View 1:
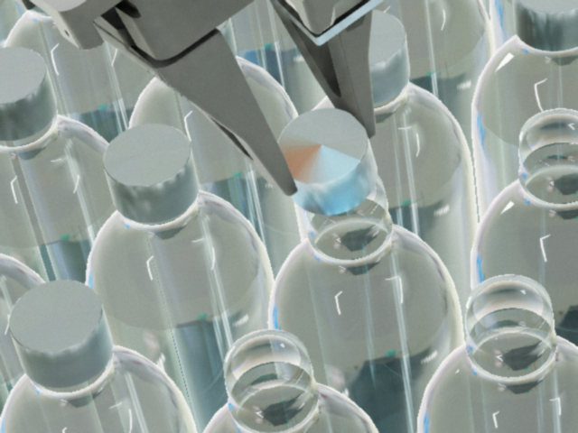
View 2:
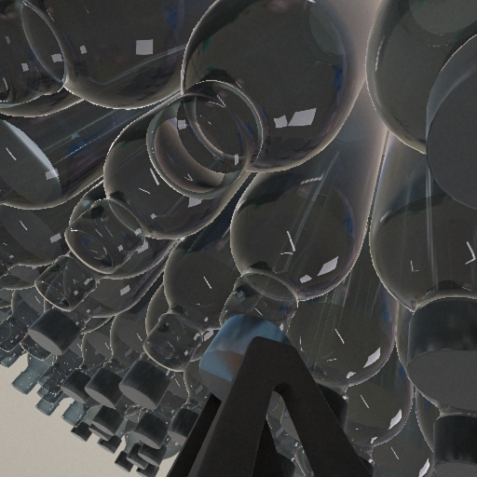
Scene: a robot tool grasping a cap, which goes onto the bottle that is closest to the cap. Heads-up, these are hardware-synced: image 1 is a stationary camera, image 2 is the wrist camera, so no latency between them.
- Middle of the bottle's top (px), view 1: [344, 192]
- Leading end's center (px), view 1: [332, 176]
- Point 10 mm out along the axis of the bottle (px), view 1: [340, 169]
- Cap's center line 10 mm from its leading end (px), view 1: [325, 157]
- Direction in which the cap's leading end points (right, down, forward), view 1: [0.20, 0.54, 0.81]
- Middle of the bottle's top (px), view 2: [249, 331]
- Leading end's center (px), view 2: [256, 345]
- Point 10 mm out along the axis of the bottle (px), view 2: [238, 355]
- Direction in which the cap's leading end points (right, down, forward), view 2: [0.41, -0.47, 0.78]
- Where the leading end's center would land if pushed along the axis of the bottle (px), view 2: [260, 336]
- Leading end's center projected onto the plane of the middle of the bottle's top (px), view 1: [333, 185]
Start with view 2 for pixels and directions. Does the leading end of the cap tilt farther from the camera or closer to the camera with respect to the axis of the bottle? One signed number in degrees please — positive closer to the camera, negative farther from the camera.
-9.7
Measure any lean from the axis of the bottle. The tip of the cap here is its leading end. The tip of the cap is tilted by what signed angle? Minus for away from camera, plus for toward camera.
-9.7°
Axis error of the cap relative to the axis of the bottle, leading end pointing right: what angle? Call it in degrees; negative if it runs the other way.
+3.7
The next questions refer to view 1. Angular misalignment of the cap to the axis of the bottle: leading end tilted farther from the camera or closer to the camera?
Farther
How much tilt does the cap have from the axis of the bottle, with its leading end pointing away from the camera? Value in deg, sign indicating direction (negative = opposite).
+9.0
